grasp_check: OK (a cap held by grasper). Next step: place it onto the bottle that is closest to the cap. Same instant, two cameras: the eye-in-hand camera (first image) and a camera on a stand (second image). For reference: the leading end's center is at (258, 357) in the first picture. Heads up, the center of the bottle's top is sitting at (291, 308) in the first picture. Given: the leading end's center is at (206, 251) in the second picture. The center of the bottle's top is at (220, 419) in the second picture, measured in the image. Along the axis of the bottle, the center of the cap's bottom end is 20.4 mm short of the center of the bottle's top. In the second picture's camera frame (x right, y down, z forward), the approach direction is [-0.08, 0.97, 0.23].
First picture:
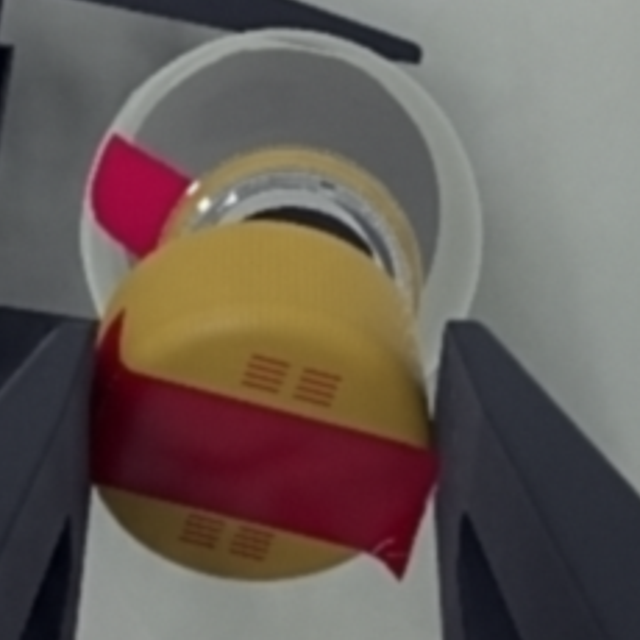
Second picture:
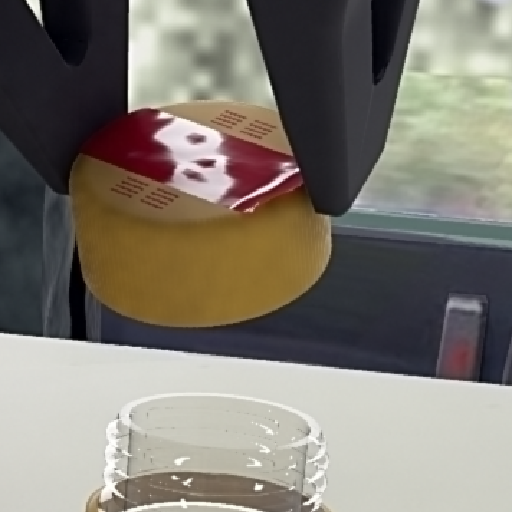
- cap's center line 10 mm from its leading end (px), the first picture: (258, 435)
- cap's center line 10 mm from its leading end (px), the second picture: (198, 179)
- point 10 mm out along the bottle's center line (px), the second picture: (226, 339)
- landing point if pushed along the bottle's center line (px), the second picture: (194, 415)
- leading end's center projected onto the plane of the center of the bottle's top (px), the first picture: (260, 310)
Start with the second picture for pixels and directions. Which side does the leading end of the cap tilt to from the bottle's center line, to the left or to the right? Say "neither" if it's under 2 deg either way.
right
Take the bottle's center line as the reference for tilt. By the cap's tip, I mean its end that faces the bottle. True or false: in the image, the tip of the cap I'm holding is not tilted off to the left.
True
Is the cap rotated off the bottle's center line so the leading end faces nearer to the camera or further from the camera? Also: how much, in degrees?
25 deg further
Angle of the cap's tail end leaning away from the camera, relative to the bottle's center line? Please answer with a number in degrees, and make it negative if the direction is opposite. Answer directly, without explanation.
-25
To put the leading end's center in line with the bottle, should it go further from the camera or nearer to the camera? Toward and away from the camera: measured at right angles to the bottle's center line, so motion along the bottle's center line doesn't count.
nearer
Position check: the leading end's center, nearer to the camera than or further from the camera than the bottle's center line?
further
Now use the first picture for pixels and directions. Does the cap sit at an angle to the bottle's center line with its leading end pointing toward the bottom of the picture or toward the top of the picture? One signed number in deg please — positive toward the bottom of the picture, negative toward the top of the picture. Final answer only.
-26
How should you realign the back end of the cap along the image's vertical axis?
Tilt it up
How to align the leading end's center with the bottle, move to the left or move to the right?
right
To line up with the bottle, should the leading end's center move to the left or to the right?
right
